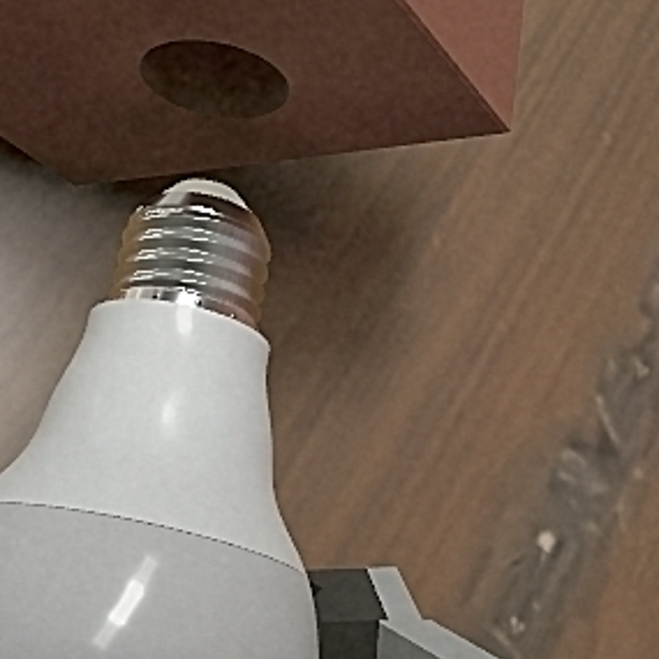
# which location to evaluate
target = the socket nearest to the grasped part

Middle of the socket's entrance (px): (213, 81)
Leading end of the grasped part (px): (209, 184)
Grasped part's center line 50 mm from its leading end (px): (151, 468)
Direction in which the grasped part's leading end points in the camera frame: [0.19, -0.90, 0.40]
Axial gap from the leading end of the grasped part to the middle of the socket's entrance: 16.9 mm
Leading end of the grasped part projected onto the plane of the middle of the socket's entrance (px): (226, 98)
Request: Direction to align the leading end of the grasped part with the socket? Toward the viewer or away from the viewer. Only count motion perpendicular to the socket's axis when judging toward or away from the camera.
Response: Toward
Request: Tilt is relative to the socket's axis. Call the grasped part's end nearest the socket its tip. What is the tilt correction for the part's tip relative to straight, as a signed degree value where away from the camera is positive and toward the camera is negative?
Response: -1.6°
